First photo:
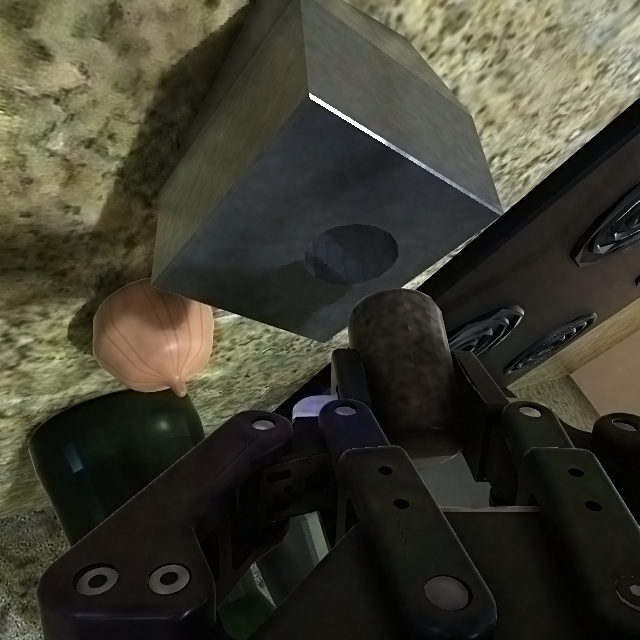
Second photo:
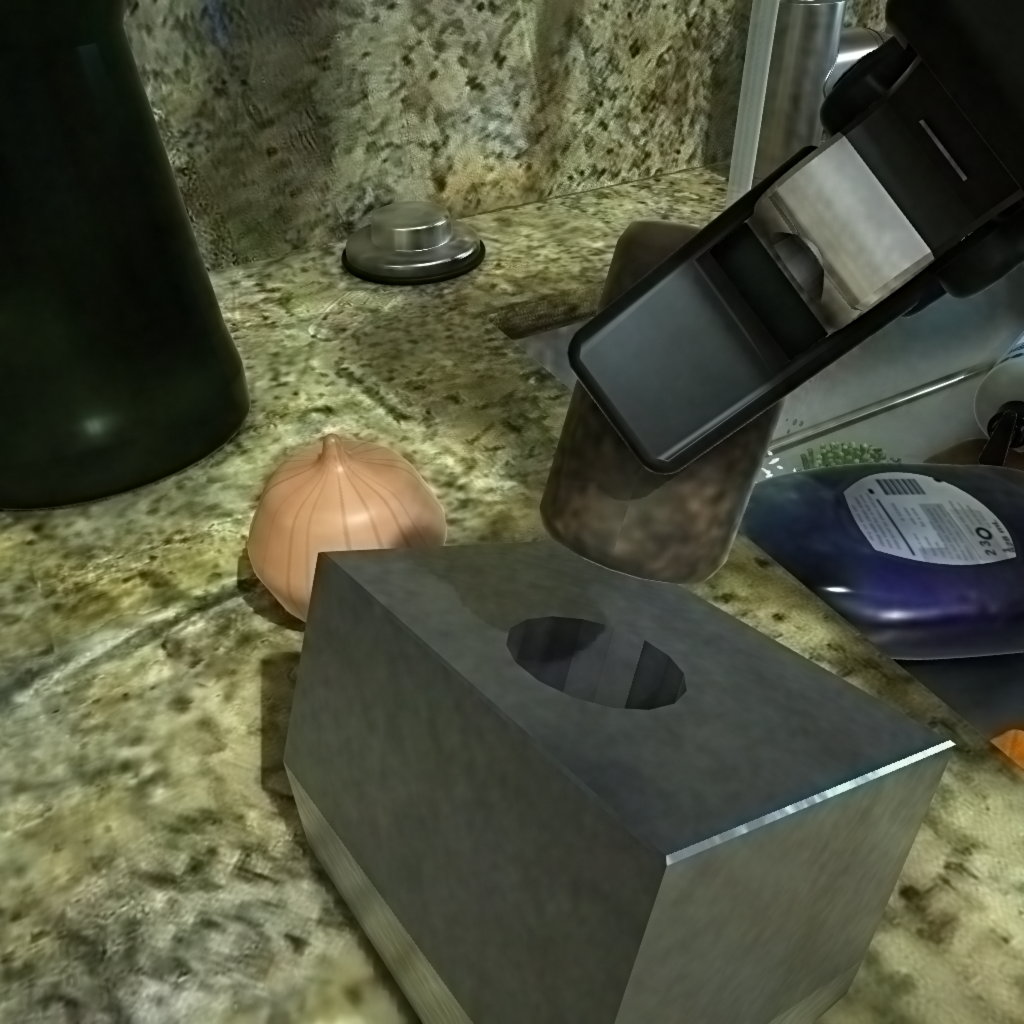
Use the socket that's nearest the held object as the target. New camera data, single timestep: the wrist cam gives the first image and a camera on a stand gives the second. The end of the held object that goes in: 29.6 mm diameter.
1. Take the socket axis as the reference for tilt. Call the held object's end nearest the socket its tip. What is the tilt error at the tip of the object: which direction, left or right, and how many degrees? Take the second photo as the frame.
Left, 2°

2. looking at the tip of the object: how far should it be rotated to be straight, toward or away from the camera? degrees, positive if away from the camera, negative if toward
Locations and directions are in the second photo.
+2°

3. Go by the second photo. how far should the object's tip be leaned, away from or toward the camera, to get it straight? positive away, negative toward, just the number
+2°

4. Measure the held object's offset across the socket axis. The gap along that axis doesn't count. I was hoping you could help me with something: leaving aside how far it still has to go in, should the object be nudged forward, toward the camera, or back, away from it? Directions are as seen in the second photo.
back
